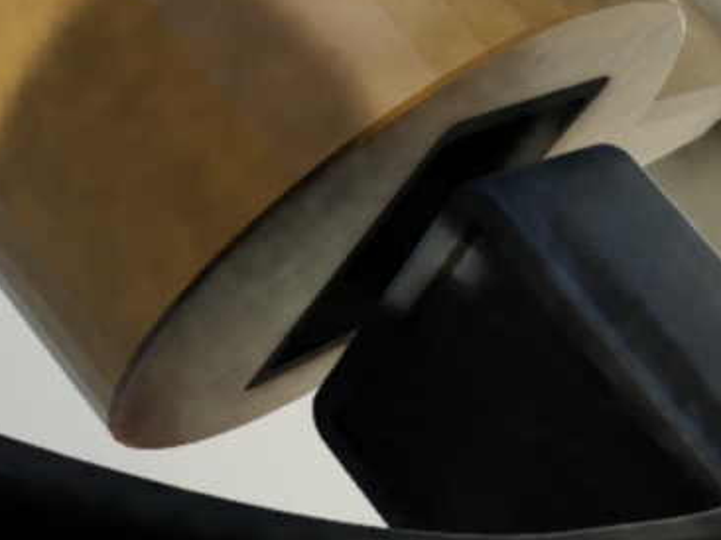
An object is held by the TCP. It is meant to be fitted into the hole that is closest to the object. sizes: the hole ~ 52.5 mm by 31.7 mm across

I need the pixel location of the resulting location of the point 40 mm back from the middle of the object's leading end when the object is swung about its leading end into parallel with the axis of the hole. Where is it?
(641, 502)
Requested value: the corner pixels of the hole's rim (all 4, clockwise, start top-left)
(445, 141), (592, 93), (412, 303), (264, 374)
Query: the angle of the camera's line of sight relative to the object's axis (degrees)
72°
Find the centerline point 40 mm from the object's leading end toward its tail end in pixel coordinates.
(643, 500)
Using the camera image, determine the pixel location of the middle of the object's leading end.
(452, 268)
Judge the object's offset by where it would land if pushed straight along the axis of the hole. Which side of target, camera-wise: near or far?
Near.
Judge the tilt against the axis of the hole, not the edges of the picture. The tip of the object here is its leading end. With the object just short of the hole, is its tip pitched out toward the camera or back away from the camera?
Back away from the camera
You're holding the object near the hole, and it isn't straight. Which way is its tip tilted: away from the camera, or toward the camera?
away
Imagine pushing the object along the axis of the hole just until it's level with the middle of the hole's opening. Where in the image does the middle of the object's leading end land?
(416, 223)
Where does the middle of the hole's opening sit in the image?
(426, 235)
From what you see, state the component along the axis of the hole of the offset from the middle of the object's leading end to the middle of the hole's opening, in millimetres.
7.9 mm
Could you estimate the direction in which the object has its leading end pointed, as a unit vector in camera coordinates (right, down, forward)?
[-0.65, -0.74, 0.19]
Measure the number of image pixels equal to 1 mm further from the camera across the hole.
1.8
